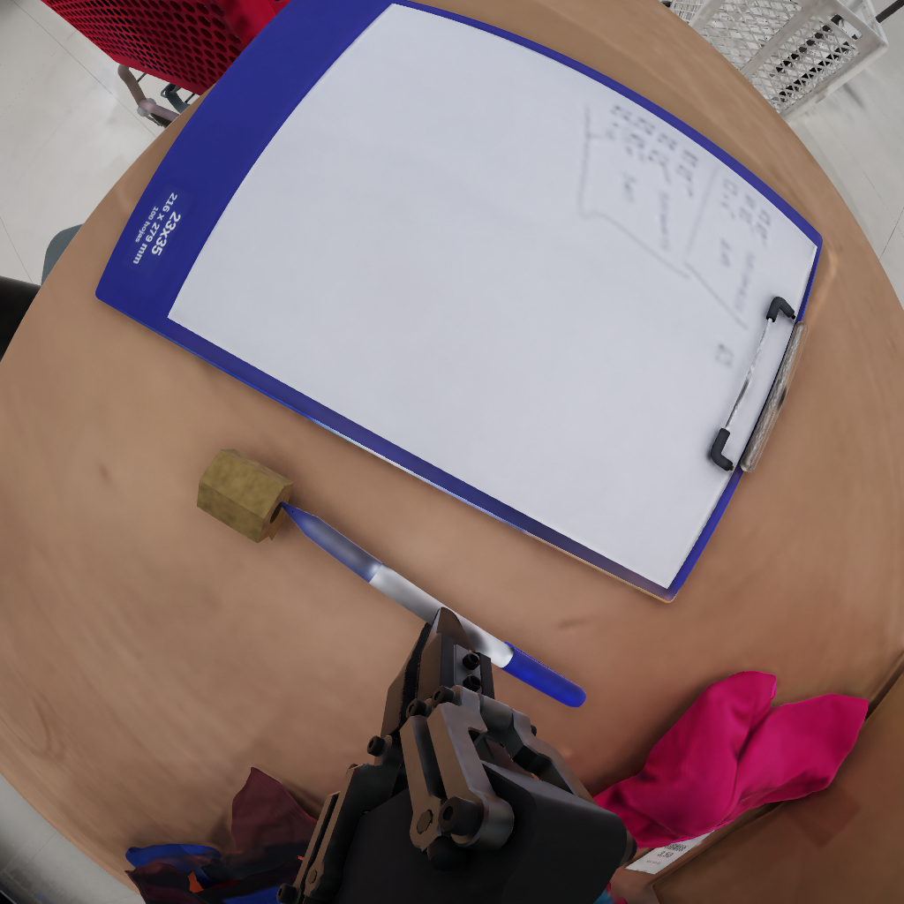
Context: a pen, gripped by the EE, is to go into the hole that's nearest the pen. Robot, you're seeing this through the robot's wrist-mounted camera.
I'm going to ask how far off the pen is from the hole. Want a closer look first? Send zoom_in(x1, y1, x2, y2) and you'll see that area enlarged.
zoom_in(250, 470, 380, 600)
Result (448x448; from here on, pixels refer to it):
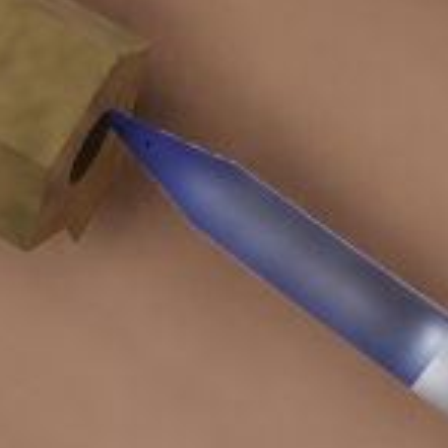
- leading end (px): (107, 113)
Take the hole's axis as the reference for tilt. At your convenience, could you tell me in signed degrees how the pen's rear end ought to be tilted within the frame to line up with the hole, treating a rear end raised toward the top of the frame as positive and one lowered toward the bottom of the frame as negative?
+9°
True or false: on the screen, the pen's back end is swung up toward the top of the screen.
False
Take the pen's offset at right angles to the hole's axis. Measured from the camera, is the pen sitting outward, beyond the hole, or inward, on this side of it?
Inward
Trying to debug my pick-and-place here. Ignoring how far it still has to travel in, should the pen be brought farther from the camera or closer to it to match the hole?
Farther
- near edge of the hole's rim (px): (82, 143)
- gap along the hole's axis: 0.000 m
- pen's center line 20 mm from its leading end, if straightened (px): (254, 193)
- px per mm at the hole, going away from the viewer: 1.7
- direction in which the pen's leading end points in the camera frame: [-0.81, -0.59, -0.04]
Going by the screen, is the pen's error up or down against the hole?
The error is up on the screen.
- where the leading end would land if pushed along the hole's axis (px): (104, 111)
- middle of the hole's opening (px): (91, 147)
